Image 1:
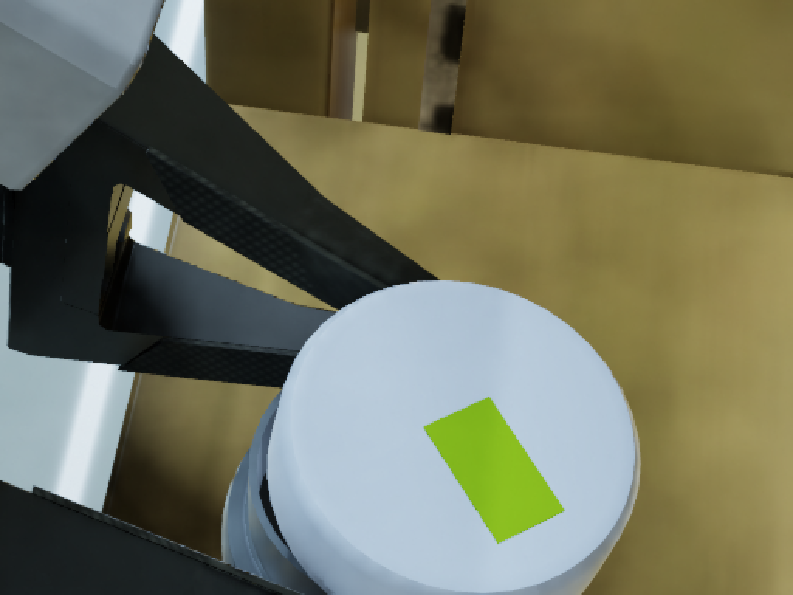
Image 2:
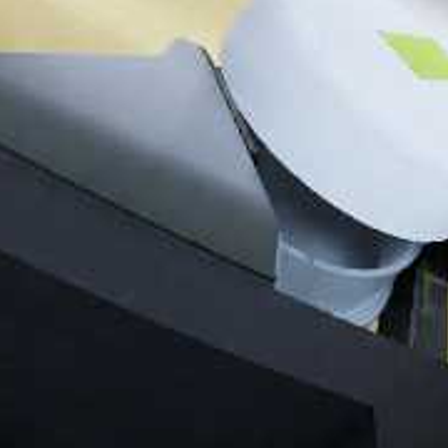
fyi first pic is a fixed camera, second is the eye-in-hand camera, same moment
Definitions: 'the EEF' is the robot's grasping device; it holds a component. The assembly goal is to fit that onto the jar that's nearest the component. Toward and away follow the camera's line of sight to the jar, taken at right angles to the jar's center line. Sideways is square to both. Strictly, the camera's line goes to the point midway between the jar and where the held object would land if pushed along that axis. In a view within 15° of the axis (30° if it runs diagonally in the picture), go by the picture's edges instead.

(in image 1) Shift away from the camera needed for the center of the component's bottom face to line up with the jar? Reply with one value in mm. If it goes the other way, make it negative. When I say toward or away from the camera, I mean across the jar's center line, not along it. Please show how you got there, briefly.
Image 1: leading end at (443, 479), jar at (402, 469)
Image 2: leading end at (347, 124), jar at (320, 157)
Let g be the gap along the axis, d the offset away from image 1's camera, and s the offset to the right in image 1
s ≈ 5.5 mm
In image 1 it looks -0.7 mm out along the axis: 0.52 g + 0.85 d - 0.02 s = -0.7
In image 2 it looks 6.5 mm out along the axis: 0.81 g - 0.28 d + 0.52 s = 6.5
Solving: g = 3.5 mm, d = -2.8 mm
=> 2.8
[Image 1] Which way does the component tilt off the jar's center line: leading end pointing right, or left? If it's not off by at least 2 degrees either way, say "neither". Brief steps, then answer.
Leading end at (443, 479)
10 mm back along its center line: (458, 444)
If it were straight, that would be at (449, 439)
The difference has a component of 9.9 px right
At about 7.89 px/mm, that's 9.9 / 7.89 = 1.3 mm
Its rear end leans asin(1.3 / 10) = 7° that way, so its leading end points left
=> left
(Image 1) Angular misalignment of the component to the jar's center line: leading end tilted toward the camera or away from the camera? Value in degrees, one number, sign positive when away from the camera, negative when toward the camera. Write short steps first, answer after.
Leading end at (443, 479)
10 mm back along its center line: (458, 444)
If it were straight, that would be at (449, 439)
The difference has a component of 3.8 px toward the camera
At about 6.67 px/mm, that's 3.8 / 6.67 = 0.6 mm
Its rear end leans asin(0.6 / 10) = 3° that way, so its leading end points away from the camera
=> 3
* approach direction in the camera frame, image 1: [-0.06, 0.59, 0.81]
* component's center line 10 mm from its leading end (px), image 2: (388, 77)
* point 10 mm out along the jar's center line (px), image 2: (358, 114)
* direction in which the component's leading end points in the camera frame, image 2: [-0.58, 0.70, 0.42]
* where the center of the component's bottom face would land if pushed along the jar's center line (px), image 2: (335, 139)
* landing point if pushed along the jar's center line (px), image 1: (441, 493)
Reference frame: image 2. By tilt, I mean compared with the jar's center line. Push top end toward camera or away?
toward
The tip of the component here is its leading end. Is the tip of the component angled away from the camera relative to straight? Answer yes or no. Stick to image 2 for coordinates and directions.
no
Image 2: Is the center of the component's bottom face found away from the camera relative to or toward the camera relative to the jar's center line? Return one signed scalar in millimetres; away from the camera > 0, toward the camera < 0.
6.2
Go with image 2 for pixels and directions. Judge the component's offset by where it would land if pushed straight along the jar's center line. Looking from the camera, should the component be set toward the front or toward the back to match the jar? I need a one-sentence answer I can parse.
It should be set toward the front.
